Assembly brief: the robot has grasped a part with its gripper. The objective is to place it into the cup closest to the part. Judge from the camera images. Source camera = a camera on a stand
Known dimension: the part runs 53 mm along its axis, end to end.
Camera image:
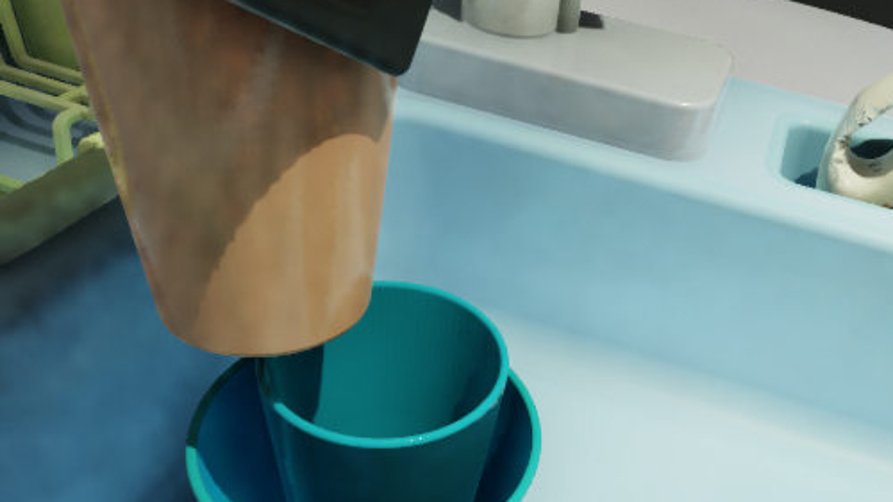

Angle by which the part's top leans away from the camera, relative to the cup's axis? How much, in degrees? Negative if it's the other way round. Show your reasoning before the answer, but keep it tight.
Leading end at (268, 300)
30 mm back along its center line: (252, 112)
If it were straight, that would be at (254, 119)
The difference has a component of 7.6 px further from the camera
At about 3.39 px/mm, that's 7.6 / 3.39 = 2.2 mm
Its top leans asin(2.2 / 30) = 4° that way, so its leading end points nearer to the camera
=> 4

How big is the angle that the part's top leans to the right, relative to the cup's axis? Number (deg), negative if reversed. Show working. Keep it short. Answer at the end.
Leading end at (268, 300)
30 mm back along its center line: (252, 112)
If it were straight, that would be at (254, 119)
The difference has a component of 2.2 px to the left
At about 8.07 px/mm, that's 2.2 / 8.07 = 0.3 mm
Its top leans asin(0.3 / 30) = 1° that way, so its leading end points to the right
=> -1

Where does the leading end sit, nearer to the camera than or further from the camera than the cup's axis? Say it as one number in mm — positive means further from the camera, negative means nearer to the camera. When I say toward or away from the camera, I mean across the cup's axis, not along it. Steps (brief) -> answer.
Leading end at (268, 300), cup at (386, 352)
Gap along the axis ≈ 11.7 mm
Pushed straight in, it lands at (273, 358)
Its miss has a component of 0.1 px nearer to the camera
Scale that way ≈ 4.07 px/mm
Offset = 0.1 / 4.07 = 0.0 mm
=> 0.0

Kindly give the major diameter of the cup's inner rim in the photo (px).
235

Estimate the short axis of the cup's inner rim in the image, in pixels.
153

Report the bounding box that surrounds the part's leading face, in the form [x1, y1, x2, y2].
[158, 250, 371, 361]

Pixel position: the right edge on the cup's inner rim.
(499, 347)

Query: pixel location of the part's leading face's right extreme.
(371, 296)

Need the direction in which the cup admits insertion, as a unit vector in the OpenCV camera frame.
[-0.15, 0.80, 0.58]

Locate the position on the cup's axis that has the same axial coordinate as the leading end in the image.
(387, 296)
